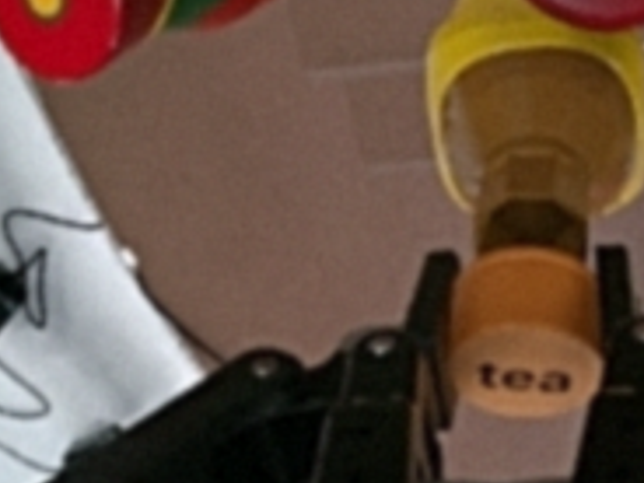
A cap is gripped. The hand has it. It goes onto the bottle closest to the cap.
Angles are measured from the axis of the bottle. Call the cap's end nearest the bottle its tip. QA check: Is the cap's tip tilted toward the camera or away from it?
The tip is tilted 11° toward the camera.

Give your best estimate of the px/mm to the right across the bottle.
4.8

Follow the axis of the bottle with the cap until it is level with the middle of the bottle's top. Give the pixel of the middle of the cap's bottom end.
[529, 274]

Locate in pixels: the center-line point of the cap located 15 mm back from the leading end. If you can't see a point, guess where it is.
[526, 352]

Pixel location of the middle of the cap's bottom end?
[528, 295]

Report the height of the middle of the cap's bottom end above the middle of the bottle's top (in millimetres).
7 mm

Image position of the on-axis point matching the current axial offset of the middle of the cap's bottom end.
[528, 261]

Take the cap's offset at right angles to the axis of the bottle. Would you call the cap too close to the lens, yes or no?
No
